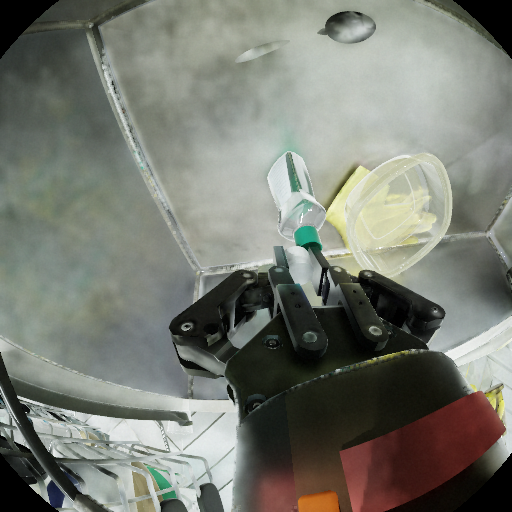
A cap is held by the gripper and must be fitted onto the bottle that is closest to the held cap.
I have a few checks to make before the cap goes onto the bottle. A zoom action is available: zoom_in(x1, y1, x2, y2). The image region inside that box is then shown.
zoom_in(240, 210, 340, 310)
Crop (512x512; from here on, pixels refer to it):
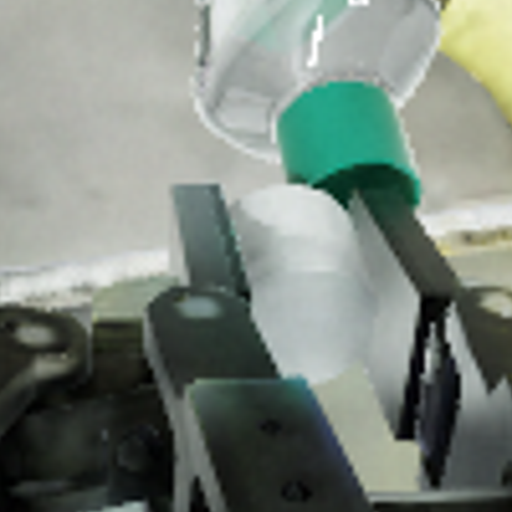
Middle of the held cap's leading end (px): [278, 246]
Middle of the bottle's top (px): [358, 203]
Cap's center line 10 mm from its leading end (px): [290, 291]
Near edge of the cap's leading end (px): [261, 188]
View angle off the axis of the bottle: 53°
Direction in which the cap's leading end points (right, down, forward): [-0.03, -0.63, 0.78]
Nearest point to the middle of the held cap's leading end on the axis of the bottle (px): [365, 228]
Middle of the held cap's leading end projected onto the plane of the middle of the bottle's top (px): [273, 221]
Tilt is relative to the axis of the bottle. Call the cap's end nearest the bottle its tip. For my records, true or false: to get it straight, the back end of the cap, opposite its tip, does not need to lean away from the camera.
False
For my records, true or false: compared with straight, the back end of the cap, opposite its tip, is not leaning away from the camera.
True
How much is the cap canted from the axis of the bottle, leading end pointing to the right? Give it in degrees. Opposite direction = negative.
-2
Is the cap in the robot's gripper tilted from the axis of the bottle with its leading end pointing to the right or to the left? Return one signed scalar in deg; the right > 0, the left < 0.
-2
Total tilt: 13°
